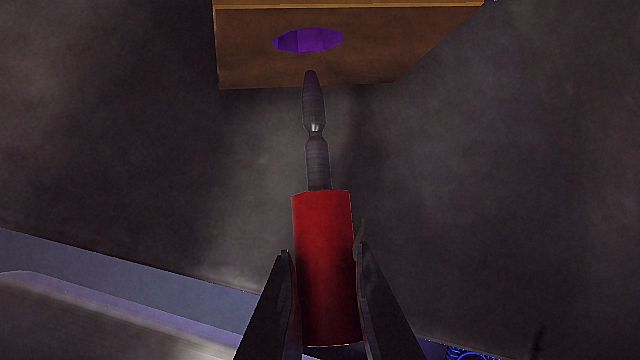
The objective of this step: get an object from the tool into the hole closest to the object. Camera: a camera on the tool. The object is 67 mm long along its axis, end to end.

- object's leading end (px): (310, 71)
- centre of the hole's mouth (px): (307, 41)
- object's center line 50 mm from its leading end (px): (326, 268)
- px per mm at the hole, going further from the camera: 1.4
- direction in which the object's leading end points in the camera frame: [-0.08, -0.98, 0.20]
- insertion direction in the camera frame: [-0.09, -0.99, 0.07]
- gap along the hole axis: 5 mm
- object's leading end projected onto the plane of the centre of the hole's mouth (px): (308, 51)
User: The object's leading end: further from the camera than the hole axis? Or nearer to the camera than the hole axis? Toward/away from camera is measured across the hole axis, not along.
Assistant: further
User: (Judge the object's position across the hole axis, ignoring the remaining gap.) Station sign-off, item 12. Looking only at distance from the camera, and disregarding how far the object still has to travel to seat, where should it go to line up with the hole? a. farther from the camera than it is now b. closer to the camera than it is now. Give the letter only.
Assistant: b
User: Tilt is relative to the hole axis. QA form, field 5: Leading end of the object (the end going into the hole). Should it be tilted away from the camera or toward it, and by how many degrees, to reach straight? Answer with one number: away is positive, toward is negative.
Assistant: -7.0°
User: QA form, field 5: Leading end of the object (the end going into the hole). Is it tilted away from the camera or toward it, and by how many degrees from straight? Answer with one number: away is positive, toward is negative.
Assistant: 7.0°
